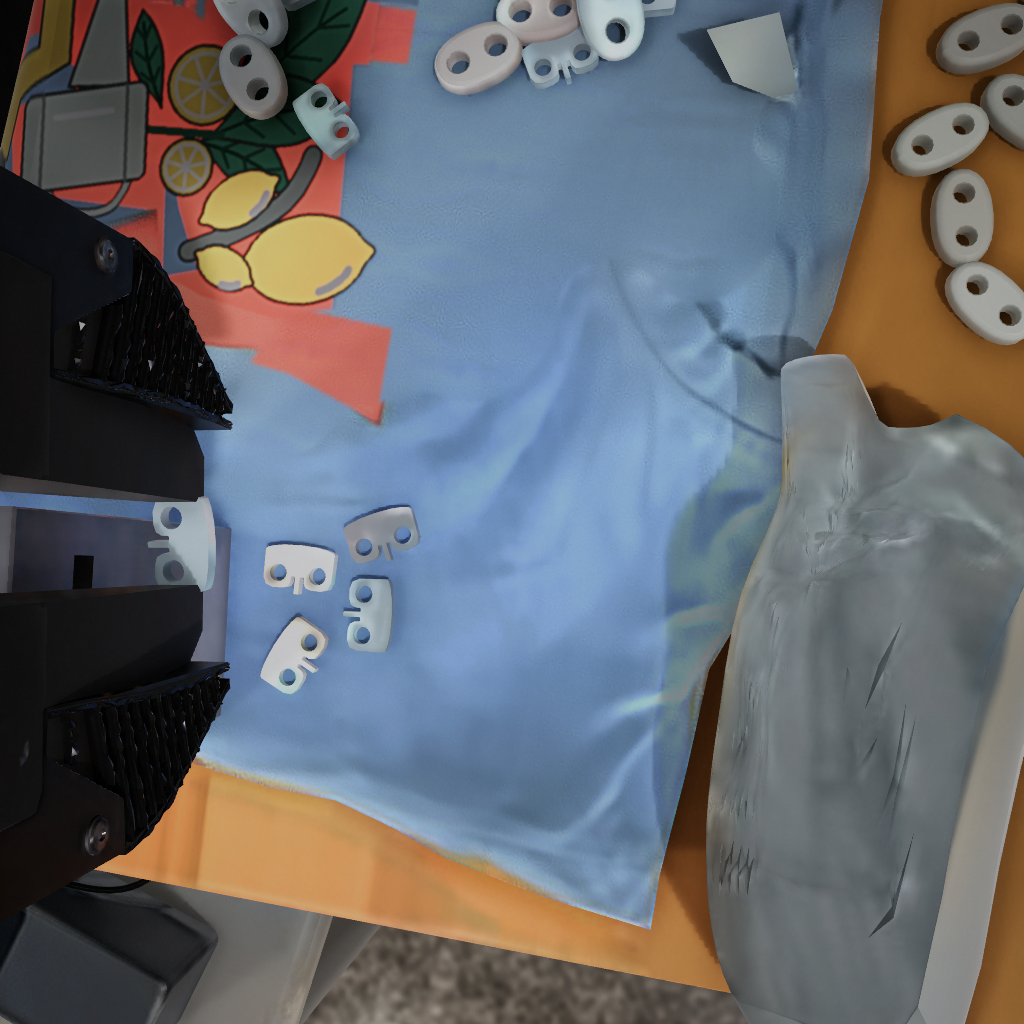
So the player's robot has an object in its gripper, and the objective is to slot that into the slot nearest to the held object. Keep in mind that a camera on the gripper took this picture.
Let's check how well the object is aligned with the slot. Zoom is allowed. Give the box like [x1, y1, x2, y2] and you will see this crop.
[0, 300, 480, 780]
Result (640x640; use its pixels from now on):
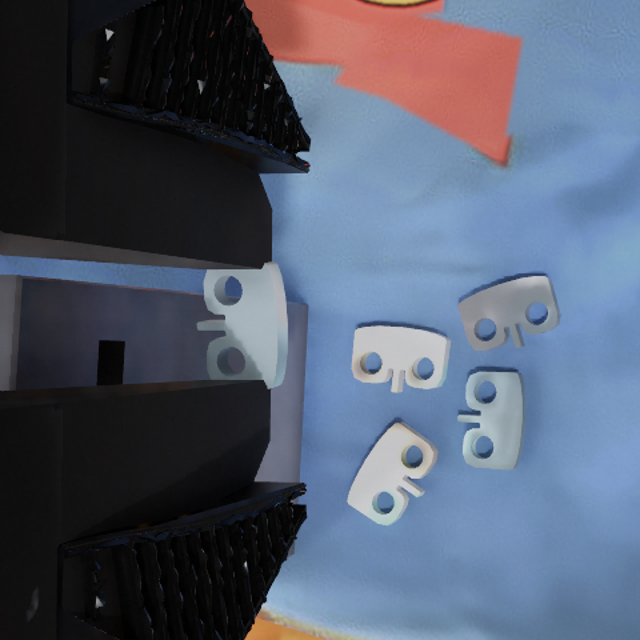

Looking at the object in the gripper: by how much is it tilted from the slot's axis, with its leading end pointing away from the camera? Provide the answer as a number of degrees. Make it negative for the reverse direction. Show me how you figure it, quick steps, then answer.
Leading end at (202, 324)
10 mm back along its center line: (267, 324)
If it were straight, that would be at (268, 327)
The difference has a component of 0.6 px nearer to the camera
At about 3.06 px/mm, that's 0.6 / 3.06 = 0.2 mm
Its back end leans asin(0.2 / 10) = 1° that way, so its leading end points further from the camera
So: 1

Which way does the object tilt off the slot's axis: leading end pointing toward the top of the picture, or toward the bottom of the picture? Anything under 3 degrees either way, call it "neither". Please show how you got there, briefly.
Leading end at (202, 324)
10 mm back along its center line: (267, 324)
If it were straight, that would be at (268, 327)
The difference has a component of 2.1 px toward the top of the picture
At about 6.99 px/mm, that's 2.1 / 6.99 = 0.3 mm
Its back end leans asin(0.3 / 10) = 2° that way, so its leading end points toward the bottom of the picture
So: neither

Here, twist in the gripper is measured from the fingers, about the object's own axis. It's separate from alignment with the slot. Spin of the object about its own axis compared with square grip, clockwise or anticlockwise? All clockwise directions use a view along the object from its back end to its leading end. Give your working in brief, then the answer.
Across its leading end, its midline runs from (200, 277) to (204, 372)
Square in the fingers, that would run from (203, 276) to (201, 372)
So it's rolled about 7° anticlockwise
So: Anticlockwise

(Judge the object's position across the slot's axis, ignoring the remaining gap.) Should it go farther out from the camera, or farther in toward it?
Farther in toward the camera, 3.0 mm.

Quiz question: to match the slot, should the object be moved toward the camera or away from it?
Toward it

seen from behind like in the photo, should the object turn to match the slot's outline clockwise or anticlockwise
clockwise

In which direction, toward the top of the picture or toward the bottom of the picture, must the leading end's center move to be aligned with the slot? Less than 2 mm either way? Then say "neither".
Down

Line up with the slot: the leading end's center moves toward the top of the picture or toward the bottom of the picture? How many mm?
Down, 13.6 mm
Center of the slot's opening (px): (107, 415)
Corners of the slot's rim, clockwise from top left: (99, 340), (125, 340), (116, 489), (90, 493)
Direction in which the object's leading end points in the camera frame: [-0.99, 0.00, 0.16]
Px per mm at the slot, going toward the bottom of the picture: 7.1
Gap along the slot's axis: 11.8 mm
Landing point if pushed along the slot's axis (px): (126, 321)
